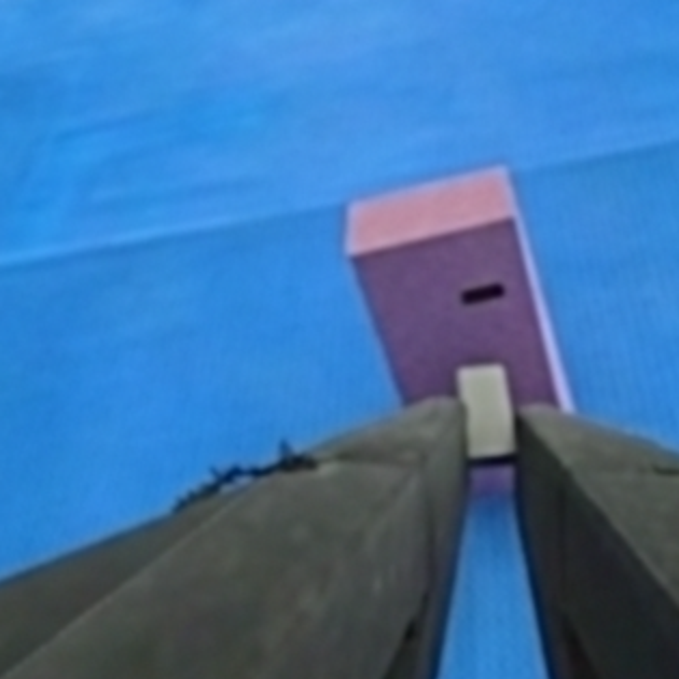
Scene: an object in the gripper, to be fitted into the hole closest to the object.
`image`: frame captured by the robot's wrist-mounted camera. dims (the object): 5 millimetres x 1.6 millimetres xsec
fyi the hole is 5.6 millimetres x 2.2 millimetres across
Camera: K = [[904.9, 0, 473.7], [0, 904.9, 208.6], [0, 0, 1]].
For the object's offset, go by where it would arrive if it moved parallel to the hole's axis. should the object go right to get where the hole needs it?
yes

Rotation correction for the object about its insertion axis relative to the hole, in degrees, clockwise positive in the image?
-10.6

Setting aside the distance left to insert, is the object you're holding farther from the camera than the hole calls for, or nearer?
Nearer

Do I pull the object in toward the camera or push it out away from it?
Push it out away from the camera, 4.5 mm.

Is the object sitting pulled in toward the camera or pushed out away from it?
Pulled in toward the camera, 4.5 mm.
